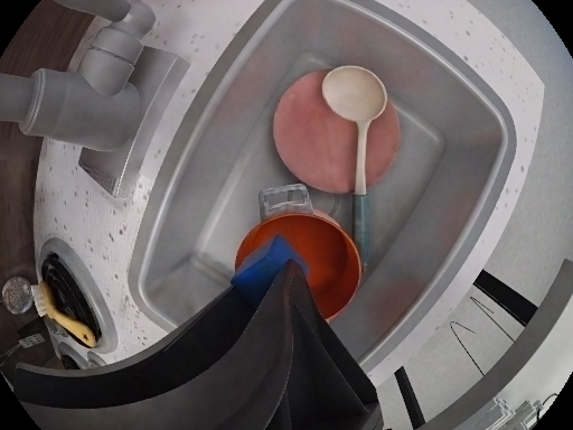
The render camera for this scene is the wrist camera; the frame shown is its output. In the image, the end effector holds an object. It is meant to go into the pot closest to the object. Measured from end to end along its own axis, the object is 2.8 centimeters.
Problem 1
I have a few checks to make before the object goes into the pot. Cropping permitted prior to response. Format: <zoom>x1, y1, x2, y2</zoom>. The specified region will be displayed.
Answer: <zoom>160, 120, 400, 360</zoom>
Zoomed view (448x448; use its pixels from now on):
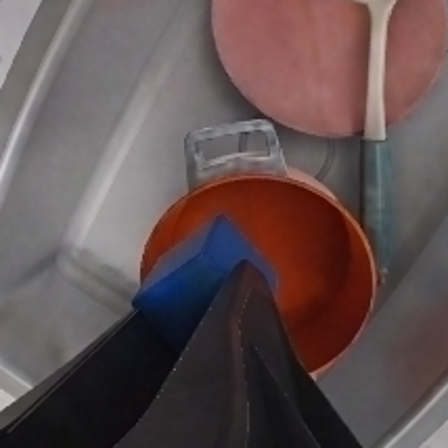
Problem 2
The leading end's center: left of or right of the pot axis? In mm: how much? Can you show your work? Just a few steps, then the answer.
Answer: Leading end at (218, 266), pot at (256, 293)
Gap along the axis ≈ 8.8 mm
Pushed straight in, it lands at (222, 256)
Its miss has a component of 41.4 px left
Scale that way ≈ 2.91 px/mm
Offset = 41.4 / 2.91 = 14.2 mm
Final answer: Left, 14.2 mm
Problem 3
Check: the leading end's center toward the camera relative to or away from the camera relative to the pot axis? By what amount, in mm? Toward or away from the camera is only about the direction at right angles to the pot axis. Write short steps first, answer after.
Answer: Leading end at (218, 266), pot at (256, 293)
Gap along the axis ≈ 8.8 mm
Pushed straight in, it lands at (222, 256)
Its miss has a component of 29.5 px toward the camera
Scale that way ≈ 2.63 px/mm
Offset = 29.5 / 2.63 = 11.2 mm
Final answer: Toward, 11.2 mm
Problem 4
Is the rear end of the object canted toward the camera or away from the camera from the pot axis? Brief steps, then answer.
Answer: Leading end at (218, 266)
20 mm back along its center line: (205, 301)
If it were straight, that would be at (209, 293)
The difference has a component of 8.9 px away from the camera
At about 3.13 px/mm, that's 8.9 / 3.13 = 2.8 mm
Its rear end leans asin(2.8 / 20) = 8° that way, so its leading end points toward the camera
Final answer: Away
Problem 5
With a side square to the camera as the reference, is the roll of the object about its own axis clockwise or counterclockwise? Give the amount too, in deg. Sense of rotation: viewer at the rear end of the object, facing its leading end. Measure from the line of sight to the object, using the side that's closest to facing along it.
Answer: Clockwise, 31°
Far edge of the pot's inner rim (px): (235, 381)
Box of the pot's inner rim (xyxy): [144, 178, 371, 383]
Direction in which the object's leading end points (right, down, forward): [0.15, -0.31, 0.94]
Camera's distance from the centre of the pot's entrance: 14.8 cm
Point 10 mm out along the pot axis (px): (255, 306)
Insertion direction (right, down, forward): [0.09, -0.19, 0.98]
